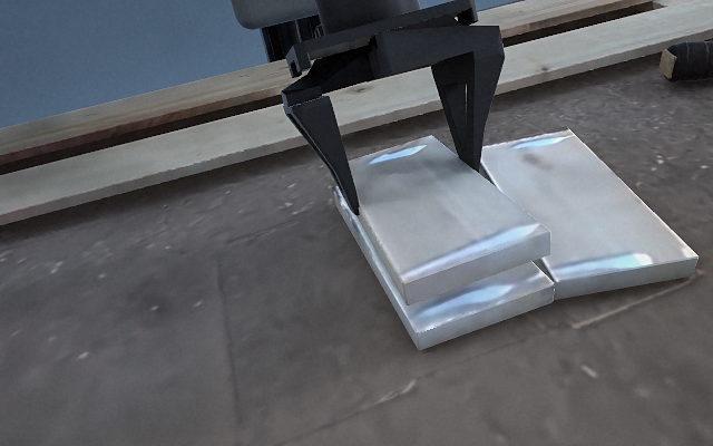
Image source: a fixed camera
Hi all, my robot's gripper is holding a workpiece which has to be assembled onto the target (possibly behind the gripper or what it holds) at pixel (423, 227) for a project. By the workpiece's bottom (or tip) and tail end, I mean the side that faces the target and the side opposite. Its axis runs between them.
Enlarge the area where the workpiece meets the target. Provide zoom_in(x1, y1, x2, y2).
zoom_in(230, 16, 660, 446)
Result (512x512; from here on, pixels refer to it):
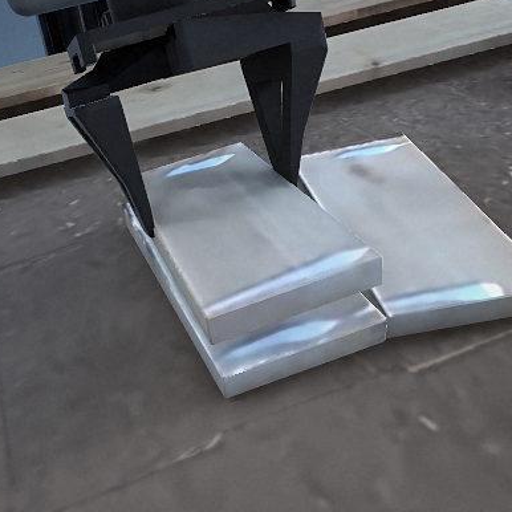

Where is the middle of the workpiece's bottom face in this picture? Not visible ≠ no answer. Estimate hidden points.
(231, 234)

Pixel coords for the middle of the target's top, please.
(230, 251)

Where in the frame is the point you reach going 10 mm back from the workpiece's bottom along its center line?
(228, 217)

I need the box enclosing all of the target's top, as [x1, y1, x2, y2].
[117, 166, 388, 382]

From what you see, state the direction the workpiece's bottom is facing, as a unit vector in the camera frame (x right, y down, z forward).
[0.20, 0.84, 0.50]

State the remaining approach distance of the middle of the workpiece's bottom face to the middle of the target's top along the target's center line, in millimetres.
12 mm

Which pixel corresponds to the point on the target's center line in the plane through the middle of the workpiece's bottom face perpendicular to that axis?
(228, 233)

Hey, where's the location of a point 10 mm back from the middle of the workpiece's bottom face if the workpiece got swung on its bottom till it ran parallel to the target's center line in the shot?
(229, 218)

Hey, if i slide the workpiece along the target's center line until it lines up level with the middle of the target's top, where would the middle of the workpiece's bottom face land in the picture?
(232, 252)

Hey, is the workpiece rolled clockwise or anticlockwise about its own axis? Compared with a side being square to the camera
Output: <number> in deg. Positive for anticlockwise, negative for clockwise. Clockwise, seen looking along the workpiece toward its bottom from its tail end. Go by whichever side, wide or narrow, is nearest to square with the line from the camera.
17.0

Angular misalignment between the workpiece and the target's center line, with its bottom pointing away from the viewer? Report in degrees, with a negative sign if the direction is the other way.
-6.1

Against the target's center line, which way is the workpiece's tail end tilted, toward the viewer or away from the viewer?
Away

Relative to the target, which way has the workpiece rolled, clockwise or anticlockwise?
Clockwise

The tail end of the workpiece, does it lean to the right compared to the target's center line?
No

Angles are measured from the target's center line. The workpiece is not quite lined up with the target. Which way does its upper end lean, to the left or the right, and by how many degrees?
To the left, 2.9°
